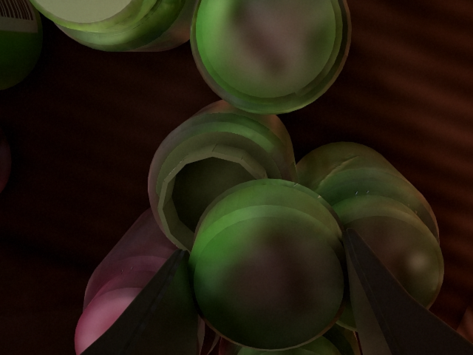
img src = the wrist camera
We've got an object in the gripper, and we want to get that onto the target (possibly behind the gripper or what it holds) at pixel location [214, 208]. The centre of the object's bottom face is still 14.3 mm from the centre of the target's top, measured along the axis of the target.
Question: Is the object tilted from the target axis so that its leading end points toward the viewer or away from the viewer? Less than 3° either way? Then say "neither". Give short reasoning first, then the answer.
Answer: If it were straight, the object would be seen about 20° from end-on
It's seen about 27° from end-on
Its rear end leans 27 - 20 = 7° away from the viewer, so its leading end points toward the viewer
Answer: Toward
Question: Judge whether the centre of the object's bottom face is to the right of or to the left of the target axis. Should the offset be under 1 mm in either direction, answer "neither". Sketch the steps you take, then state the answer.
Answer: Leading end at (269,251), target at (214,208)
Gap along the axis ≈ 14.3 mm
Pushed straight on, it lands at (270,233)
Its miss has a component of 59.8 px to the right
Scale that way ≈ 3.59 px/mm
Offset = 59.8 / 3.59 = 16.7 mm
Answer: Right
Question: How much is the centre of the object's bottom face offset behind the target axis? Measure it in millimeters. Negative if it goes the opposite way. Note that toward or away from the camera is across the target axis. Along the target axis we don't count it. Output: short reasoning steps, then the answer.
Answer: Leading end at (269,251), target at (214,208)
Gap along the axis ≈ 14.3 mm
Pushed straight on, it lands at (270,233)
Its miss has a component of 13.2 px away from the viewer
Scale that way ≈ 3.44 px/mm
Offset = 13.2 / 3.44 = 3.8 mm
Answer: 3.8
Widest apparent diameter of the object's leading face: 154 px
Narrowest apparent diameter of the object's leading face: 138 px
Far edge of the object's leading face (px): (254,316)
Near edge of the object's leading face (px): (286,180)
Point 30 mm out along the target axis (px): (199,244)
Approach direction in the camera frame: [0.07, -0.22, 0.97]
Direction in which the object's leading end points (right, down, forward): [0.07, -0.33, 0.94]
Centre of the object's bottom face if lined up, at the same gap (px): (208,223)
